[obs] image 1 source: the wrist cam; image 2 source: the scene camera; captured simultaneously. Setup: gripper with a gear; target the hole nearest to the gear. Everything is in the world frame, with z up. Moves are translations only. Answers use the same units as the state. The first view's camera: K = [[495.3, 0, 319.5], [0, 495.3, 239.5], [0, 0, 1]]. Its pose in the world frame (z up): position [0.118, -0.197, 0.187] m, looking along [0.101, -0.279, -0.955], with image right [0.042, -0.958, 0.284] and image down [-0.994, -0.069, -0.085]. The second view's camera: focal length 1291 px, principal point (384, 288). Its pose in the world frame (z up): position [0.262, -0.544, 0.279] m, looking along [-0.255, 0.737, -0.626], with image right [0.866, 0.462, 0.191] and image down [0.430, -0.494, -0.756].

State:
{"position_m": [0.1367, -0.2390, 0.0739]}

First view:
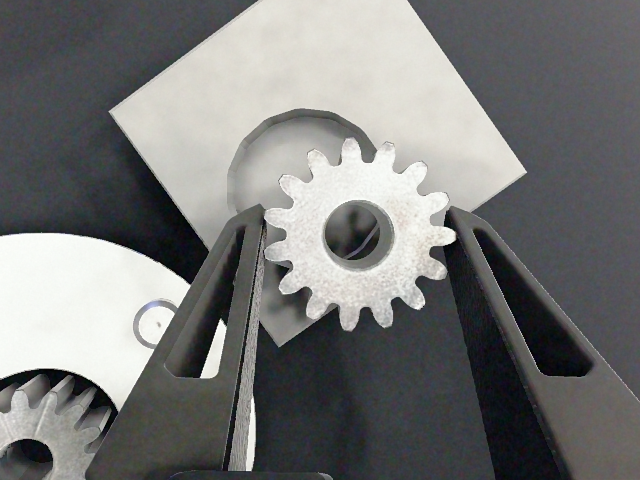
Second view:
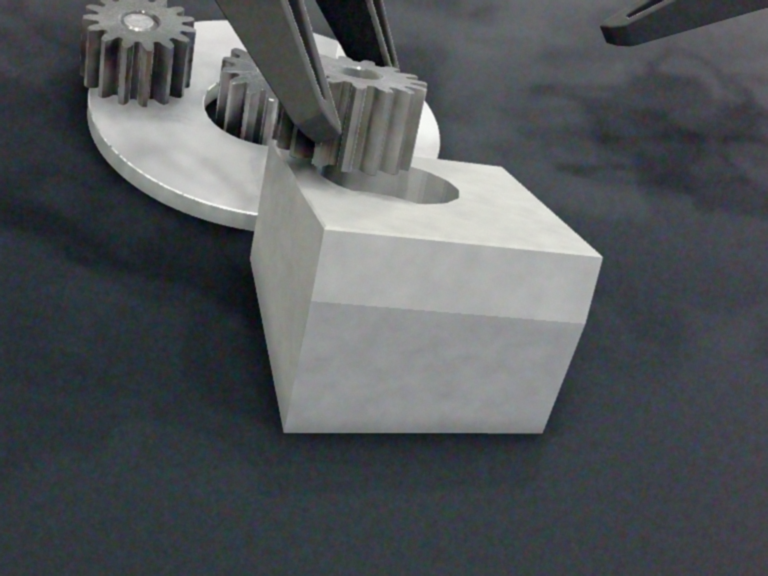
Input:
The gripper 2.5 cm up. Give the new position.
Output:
[0.1367, -0.2390, 0.0989]
